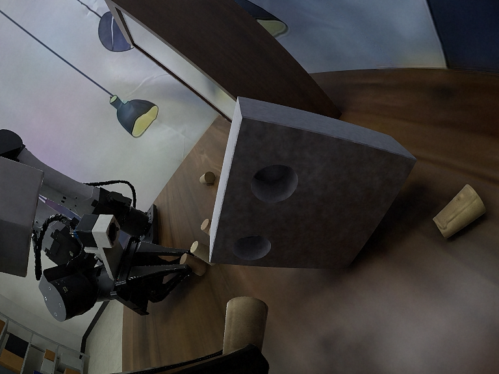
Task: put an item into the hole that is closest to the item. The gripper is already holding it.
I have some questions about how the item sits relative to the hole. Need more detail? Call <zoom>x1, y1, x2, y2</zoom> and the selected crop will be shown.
<zoom>140, 174, 340, 374</zoom>
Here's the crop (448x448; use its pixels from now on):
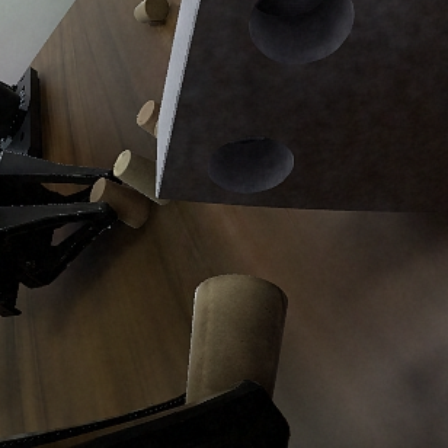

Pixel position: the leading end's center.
(241, 299)

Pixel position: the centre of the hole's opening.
(250, 166)

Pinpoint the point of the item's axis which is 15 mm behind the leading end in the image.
(234, 356)

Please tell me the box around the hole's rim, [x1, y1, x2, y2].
[207, 136, 293, 192]

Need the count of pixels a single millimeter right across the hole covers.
3.9

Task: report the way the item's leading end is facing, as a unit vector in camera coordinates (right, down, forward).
[0.09, -0.51, 0.85]

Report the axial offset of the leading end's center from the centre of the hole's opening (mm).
33.7 mm

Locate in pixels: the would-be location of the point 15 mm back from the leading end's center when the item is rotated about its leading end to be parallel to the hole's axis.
(247, 358)

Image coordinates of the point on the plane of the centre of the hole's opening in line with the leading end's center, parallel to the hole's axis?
(230, 186)

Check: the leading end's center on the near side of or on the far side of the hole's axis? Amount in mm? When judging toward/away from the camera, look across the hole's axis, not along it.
far side, 7.2 mm

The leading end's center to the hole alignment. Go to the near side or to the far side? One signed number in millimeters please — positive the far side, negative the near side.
-7.2

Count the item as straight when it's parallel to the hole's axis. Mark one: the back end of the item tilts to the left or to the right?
left

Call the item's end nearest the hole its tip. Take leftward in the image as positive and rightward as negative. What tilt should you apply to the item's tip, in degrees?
10°

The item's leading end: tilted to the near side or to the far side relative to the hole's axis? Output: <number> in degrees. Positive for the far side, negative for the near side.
6

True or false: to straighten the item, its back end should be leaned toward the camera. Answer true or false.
false
